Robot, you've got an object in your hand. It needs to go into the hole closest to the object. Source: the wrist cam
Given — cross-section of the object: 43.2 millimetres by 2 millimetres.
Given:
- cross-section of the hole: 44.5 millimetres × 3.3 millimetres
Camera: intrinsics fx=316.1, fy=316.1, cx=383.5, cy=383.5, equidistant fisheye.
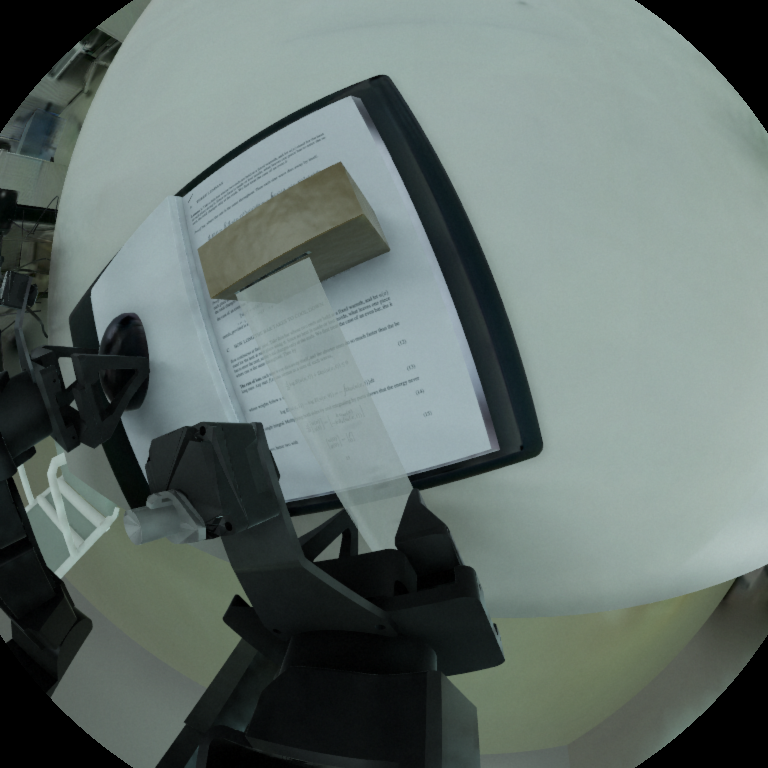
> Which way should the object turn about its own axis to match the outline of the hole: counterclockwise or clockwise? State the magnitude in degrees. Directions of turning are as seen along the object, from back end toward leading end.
12° counterclockwise

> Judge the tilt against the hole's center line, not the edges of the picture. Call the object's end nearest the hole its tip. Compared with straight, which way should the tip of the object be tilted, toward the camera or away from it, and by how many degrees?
Away from the camera, 7°

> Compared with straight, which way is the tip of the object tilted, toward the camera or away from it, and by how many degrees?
Toward the camera, 7°

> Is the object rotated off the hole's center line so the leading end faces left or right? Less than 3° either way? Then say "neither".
Left

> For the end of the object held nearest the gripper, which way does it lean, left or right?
right
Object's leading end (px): (271, 275)
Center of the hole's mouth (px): (270, 273)
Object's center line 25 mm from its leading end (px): (290, 319)
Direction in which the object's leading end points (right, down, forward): [-0.39, -0.89, -0.25]
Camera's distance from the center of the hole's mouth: 16.9 cm
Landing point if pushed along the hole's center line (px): (270, 273)
